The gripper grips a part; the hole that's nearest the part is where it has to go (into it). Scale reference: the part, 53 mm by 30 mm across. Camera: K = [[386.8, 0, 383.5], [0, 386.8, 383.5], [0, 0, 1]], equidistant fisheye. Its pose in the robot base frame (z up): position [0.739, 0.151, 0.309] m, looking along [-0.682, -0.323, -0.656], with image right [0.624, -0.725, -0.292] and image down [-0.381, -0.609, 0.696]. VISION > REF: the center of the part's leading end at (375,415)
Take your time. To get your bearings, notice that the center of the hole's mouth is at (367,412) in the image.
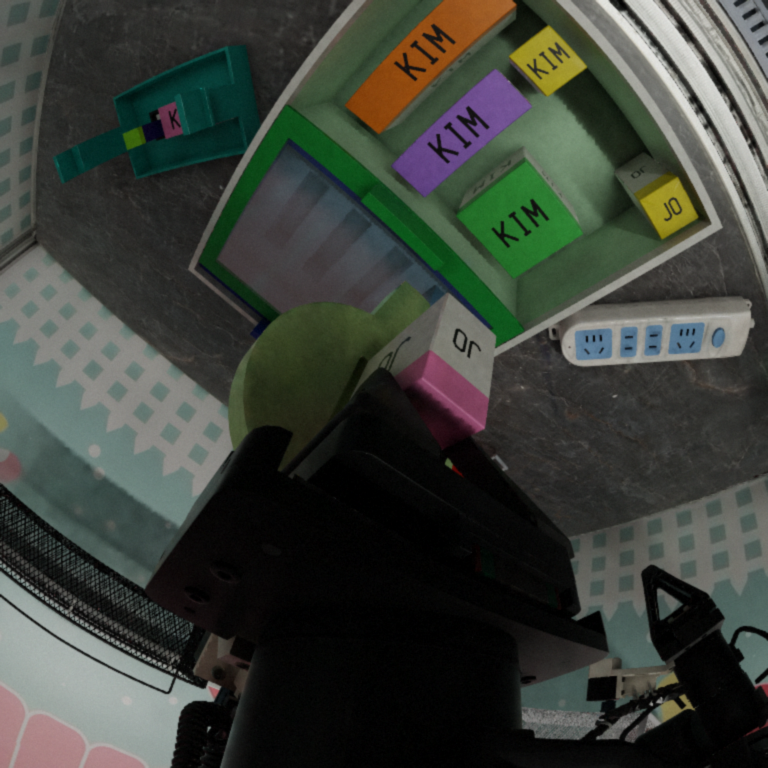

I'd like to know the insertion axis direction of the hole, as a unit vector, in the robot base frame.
[-1.00, 0.00, 0.00]

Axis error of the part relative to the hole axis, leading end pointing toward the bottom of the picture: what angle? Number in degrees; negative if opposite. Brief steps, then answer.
Leading end at (375,415)
50 mm back along its center line: (448,365)
If it were straight, that would be at (454,373)
The difference has a component of 9.9 px toward the top of the picture
At about 2.59 px/mm, that's 9.9 / 2.59 = 3.8 mm
Its tail end leans asin(3.8 / 50) = 4° that way, so its leading end points toward the bottom of the picture
Answer: 4

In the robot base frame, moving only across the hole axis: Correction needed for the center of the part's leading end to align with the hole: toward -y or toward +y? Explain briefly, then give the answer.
Move toward the bottom of the picture ≈ -3.5 mm, along [0.00, -0.86, 0.50]
Move further from the camera ≈ -0.2 mm, along [0.00, -0.50, -0.86]
y: -3.5 × -0.86 + -0.2 × -0.5 = 3.1 mm
Answer: +y

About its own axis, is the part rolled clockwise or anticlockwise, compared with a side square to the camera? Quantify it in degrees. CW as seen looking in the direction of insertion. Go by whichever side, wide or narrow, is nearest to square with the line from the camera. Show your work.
Across its leading end, its midline runs from (350,397) to (399,433)
Square to the camera, that would run from (357,389) to (393,442)
So it's rolled about 26° anticlockwise
Answer: anticlockwise, 26 degrees

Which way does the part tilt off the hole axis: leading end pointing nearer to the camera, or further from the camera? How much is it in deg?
further, 1 degree

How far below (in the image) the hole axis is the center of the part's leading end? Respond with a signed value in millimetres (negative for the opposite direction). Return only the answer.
3.5

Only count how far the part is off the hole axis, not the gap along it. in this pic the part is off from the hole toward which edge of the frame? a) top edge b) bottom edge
b

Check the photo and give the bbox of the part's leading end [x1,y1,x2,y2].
[329, 360, 412, 478]

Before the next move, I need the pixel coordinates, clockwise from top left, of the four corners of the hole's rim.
(361,355), (404,391), (373,476), (319,437)

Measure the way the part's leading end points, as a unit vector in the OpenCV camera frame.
[-0.58, 0.44, 0.69]

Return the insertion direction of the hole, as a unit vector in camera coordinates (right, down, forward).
[-0.62, 0.38, 0.68]

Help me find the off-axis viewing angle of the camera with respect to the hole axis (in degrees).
43 degrees

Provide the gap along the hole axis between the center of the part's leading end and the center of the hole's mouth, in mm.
3.7 mm

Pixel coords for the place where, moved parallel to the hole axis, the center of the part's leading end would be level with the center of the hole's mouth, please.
(370,418)
